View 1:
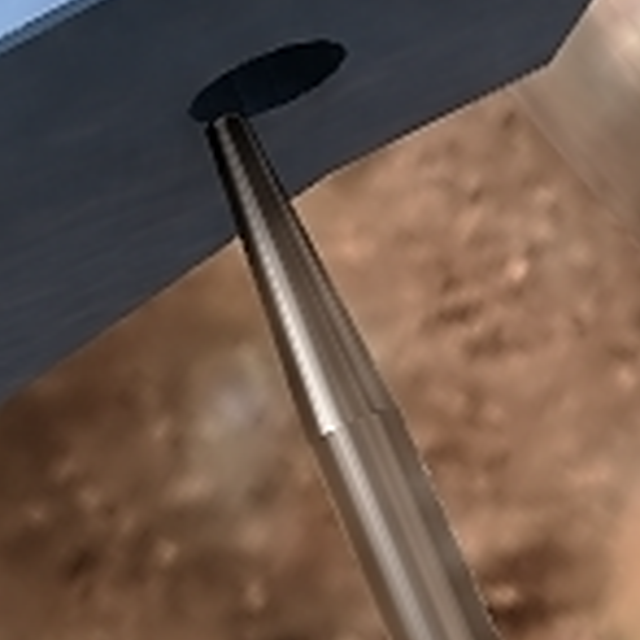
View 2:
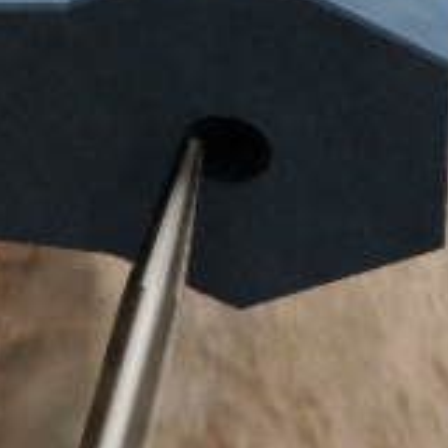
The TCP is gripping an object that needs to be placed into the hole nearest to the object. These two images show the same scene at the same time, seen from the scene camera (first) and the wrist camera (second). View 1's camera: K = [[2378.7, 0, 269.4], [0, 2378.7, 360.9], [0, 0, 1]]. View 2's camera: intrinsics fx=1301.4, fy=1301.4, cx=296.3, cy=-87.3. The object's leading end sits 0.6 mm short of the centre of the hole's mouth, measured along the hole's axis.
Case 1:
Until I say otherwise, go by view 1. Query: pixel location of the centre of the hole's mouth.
(267, 82)
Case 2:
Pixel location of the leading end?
(223, 119)
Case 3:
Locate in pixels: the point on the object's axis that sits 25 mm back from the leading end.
(382, 492)
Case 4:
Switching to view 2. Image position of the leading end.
(191, 144)
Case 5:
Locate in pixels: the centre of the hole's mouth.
(225, 150)
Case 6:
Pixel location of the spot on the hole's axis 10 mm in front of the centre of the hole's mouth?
(209, 221)
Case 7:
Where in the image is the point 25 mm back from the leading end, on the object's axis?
(141, 343)
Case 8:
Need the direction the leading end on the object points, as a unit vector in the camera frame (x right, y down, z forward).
[0.12, -0.60, 0.79]
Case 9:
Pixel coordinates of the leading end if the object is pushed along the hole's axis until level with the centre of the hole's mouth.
(192, 140)
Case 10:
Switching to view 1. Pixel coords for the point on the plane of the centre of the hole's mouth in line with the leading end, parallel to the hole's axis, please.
(219, 111)
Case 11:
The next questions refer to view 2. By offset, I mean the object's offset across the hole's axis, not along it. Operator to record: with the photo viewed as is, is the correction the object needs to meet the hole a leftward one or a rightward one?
Rightward
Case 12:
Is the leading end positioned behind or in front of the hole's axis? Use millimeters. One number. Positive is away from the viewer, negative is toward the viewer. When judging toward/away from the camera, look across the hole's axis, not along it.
-0.4
